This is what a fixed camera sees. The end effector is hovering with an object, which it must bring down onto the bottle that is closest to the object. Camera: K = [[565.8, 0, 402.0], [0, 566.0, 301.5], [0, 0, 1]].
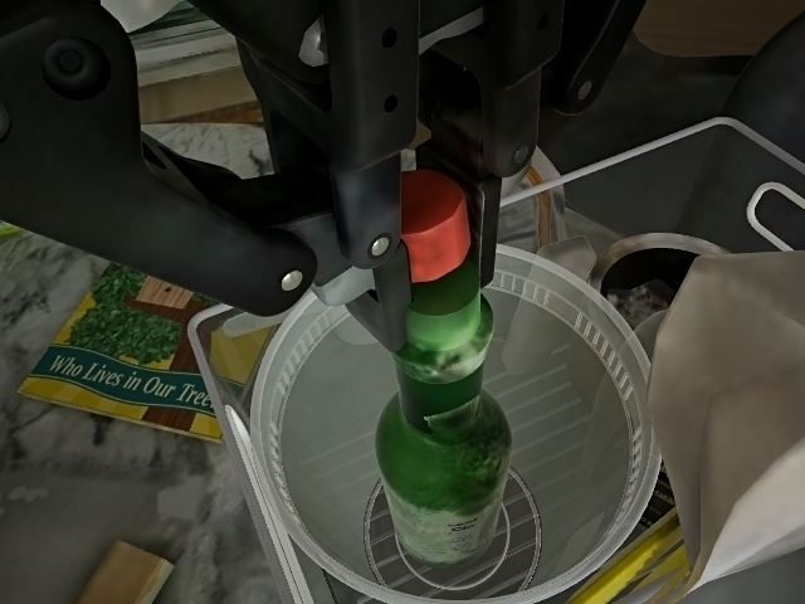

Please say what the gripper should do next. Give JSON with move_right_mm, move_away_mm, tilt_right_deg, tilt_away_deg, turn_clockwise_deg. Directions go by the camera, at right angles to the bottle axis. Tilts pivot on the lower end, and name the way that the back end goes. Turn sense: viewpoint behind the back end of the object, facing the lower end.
{"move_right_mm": 3.3, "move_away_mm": -8.3, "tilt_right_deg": 5, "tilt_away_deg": -6, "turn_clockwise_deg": 0}

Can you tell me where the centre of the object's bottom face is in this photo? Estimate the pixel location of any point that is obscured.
[419, 248]

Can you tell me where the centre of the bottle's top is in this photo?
[435, 280]

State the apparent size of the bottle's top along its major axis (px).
89 px

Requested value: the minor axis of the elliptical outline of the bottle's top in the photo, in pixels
69 px

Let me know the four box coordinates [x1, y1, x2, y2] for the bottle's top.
[391, 248, 480, 316]

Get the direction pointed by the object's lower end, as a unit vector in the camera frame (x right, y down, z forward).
[0.16, 0.68, 0.72]

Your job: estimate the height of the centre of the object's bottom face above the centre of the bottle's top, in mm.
2 mm

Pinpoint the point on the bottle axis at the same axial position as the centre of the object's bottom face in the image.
[435, 274]

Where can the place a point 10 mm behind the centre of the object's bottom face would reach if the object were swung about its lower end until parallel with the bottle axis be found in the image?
[417, 217]

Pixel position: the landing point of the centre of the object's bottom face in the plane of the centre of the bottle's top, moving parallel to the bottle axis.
[420, 254]
